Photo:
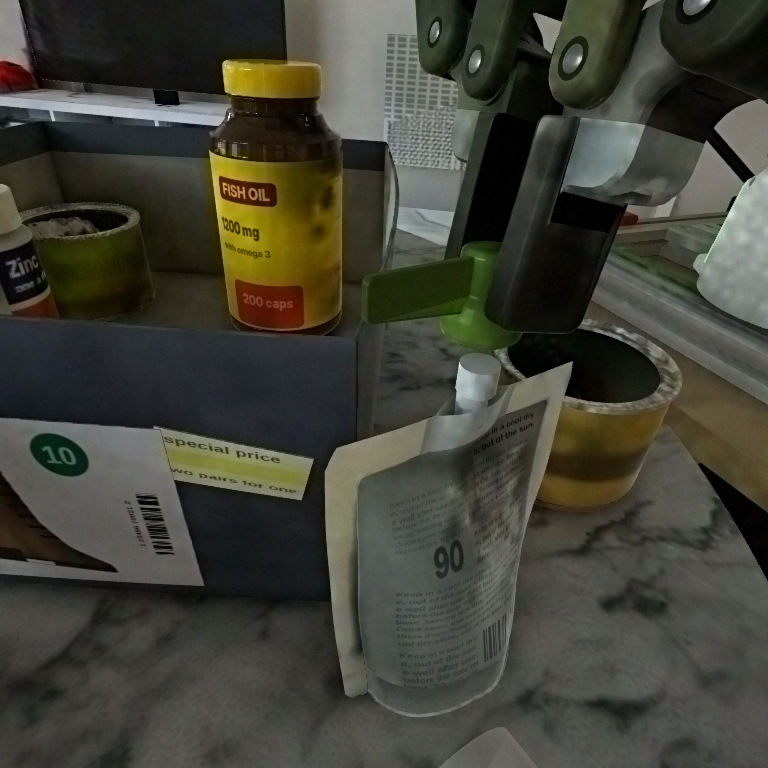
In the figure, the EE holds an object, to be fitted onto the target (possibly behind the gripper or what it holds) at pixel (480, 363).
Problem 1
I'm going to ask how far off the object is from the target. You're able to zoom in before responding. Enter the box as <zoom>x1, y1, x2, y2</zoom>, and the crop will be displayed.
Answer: <zoom>370, 220, 560, 410</zoom>
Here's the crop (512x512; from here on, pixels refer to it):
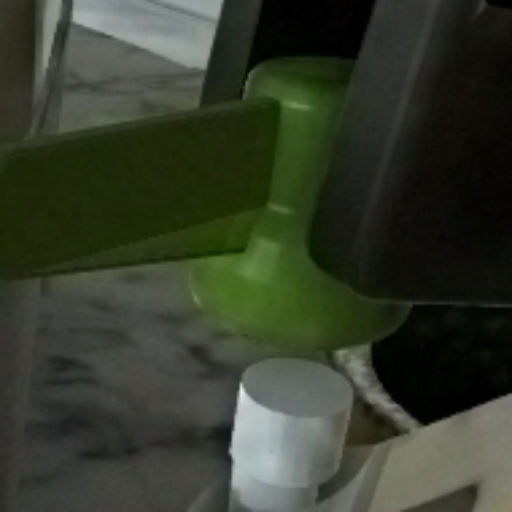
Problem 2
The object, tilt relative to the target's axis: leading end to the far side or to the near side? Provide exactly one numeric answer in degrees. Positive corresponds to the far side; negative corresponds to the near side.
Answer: -5
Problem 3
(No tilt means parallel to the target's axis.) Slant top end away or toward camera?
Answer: toward
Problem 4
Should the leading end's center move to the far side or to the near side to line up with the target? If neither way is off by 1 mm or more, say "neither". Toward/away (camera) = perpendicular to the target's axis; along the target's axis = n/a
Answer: Far side
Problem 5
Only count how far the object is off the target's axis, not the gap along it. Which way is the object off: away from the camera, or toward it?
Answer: toward
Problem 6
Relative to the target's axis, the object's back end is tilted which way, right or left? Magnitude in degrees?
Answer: 1 degree left
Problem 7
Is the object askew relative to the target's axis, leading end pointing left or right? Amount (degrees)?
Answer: 1 degree right
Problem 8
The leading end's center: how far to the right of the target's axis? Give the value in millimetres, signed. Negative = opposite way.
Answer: -1.2
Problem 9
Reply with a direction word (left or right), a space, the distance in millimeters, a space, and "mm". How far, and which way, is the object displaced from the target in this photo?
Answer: left 1.2 mm
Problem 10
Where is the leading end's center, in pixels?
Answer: (294, 318)
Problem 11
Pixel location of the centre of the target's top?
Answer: (297, 386)
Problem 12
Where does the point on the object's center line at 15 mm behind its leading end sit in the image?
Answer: (322, 142)
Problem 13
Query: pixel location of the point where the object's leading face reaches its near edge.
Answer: (286, 361)
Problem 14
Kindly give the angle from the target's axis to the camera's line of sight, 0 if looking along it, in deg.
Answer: 60
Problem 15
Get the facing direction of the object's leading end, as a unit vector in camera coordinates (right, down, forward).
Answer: [-0.05, 0.87, 0.49]
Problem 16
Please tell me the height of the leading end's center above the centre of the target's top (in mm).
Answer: 7.4
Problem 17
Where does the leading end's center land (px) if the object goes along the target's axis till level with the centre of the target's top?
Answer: (281, 394)
